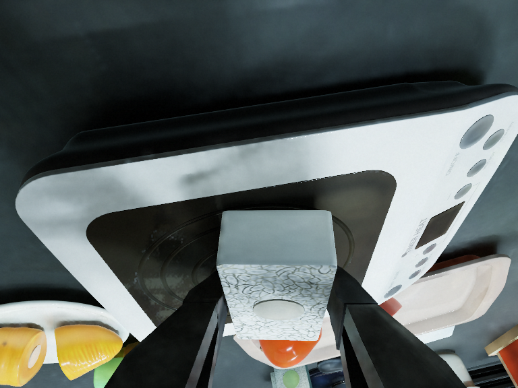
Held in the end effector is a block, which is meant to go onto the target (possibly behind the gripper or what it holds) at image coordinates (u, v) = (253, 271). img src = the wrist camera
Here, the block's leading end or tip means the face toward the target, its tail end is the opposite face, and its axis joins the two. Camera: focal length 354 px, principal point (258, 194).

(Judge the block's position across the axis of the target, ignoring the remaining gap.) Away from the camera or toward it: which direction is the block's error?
Toward the camera.
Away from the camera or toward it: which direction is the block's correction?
Away from the camera.
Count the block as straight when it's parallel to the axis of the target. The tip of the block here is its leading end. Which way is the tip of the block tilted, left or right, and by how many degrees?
Right, 11 degrees
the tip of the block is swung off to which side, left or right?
right
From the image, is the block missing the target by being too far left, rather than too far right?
No
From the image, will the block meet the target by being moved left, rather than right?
Yes
